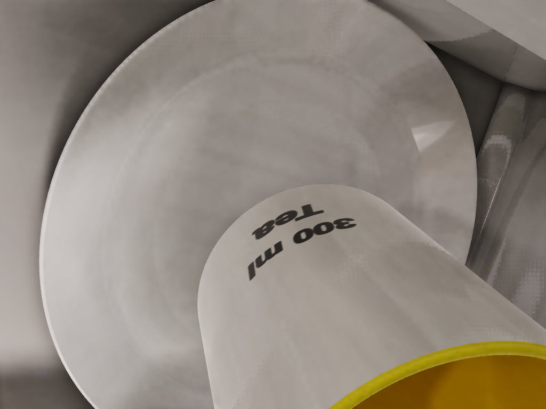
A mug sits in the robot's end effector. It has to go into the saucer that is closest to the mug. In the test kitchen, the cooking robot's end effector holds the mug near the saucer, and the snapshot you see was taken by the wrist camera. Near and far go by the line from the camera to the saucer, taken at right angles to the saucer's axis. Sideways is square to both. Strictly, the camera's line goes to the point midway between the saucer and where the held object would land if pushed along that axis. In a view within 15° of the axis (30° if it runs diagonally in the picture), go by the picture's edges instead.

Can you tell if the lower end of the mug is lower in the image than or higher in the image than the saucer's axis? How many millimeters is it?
Lower, 12.6 mm

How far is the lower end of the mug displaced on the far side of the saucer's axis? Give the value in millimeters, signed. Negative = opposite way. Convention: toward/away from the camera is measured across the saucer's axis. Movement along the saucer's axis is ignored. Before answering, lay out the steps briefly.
Leading end at (312, 292), saucer at (300, 242)
Gap along the axis ≈ 26.6 mm
Pushed straight in, it lands at (276, 265)
Its miss has a component of 7.2 px closer to the camera
Scale that way ≈ 2.1 px/mm
Offset = 7.2 / 2.1 = 3.4 mm
Answer: -3.4

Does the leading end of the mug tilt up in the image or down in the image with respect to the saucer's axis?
Up

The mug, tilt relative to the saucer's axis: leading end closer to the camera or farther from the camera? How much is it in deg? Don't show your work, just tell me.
Farther, 9°

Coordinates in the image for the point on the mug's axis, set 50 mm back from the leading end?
(365, 381)

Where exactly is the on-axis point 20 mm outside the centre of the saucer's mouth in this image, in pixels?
(328, 259)

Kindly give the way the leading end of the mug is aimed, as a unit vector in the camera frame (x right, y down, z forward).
[-0.22, -0.34, 0.92]

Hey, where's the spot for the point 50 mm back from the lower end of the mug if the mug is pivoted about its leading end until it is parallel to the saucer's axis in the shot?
(409, 362)
